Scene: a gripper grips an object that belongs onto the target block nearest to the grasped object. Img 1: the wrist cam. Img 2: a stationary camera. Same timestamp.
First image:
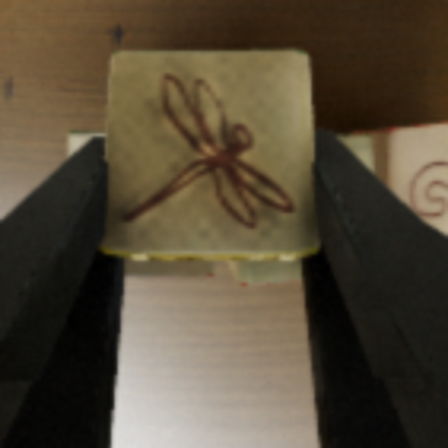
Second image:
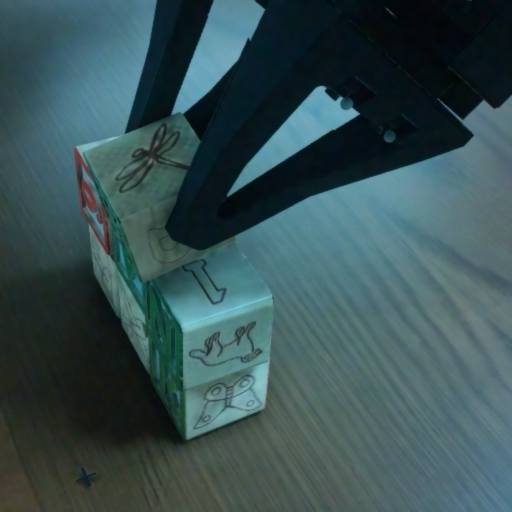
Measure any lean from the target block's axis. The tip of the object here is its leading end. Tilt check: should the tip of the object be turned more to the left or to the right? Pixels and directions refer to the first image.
left
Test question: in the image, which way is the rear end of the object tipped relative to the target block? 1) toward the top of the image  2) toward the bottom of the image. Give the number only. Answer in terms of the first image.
1
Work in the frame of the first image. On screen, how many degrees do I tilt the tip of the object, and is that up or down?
13°, up
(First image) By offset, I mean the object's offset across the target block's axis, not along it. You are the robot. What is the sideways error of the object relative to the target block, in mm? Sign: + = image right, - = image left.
+14.1 mm
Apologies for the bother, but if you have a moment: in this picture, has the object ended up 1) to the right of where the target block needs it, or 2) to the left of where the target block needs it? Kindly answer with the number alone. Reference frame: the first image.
1
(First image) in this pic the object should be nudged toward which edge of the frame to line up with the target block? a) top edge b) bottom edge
b
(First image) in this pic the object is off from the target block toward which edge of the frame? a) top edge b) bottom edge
a
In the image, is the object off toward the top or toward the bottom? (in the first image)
Top
